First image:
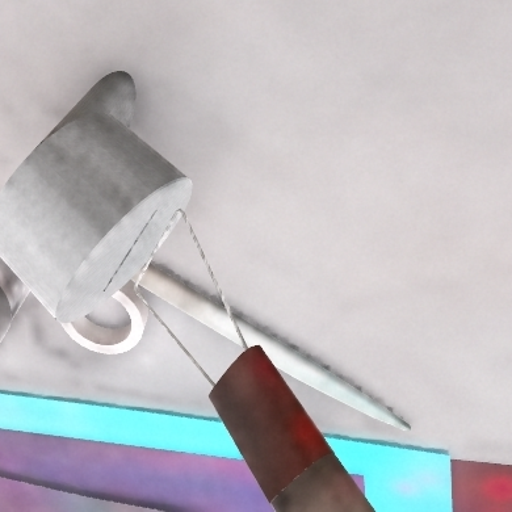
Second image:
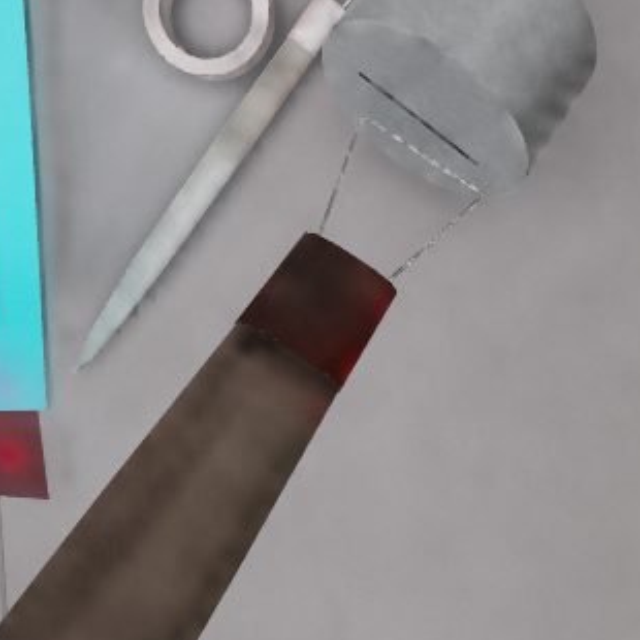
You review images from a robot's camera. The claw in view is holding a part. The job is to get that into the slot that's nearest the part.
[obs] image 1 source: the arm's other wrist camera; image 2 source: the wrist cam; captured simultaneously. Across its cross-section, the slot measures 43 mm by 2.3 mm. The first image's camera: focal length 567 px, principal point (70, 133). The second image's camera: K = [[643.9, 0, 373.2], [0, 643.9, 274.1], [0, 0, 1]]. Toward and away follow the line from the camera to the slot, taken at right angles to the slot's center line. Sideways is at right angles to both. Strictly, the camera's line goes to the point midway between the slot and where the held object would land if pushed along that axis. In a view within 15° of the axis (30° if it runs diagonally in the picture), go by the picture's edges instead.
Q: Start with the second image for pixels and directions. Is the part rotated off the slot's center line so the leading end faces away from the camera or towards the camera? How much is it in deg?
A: Away, 23°
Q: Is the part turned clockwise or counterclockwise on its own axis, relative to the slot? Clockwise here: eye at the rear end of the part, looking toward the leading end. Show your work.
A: Across its leading end, its midline runs from (365, 115) to (483, 192)
Matched to the slot, that would run from (368, 111) to (479, 196)
So it's rolled about 5° counterclockwise
So: Counterclockwise
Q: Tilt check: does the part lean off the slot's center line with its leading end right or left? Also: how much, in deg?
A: Left, 1°
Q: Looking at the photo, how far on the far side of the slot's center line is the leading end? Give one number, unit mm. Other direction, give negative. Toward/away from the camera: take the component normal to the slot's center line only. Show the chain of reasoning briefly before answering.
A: The second image: leading end at (424, 154), slot at (419, 119)
The first image: leading end at (154, 248), slot at (128, 252)
Let g be the gap along the axis, d the offset away from the second image's camera, and s the offset to the right in the second image
s ≈ 7.1 mm
In the second image it looks 6.9 mm out along the axis: 0.89 g + 0.46 d - 0.01 s = 6.9
In the first image it looks -7.6 mm across the axis (down is positive): -0.63 d - 0.78 s = -7.6
Solving: g = 6.1 mm, d = 3.3 mm
So: +3.3
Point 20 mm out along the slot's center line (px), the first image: (170, 293)
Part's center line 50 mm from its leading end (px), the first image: (237, 377)
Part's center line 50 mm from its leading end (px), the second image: (345, 270)
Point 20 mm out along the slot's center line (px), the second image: (380, 172)
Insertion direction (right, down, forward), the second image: [0.56, -0.79, 0.24]
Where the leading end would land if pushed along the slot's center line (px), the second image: (435, 138)
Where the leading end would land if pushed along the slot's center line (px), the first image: (142, 236)
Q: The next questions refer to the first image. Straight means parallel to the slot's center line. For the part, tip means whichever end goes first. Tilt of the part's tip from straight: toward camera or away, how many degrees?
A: Away, 19°
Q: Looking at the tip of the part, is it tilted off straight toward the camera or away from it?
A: Away
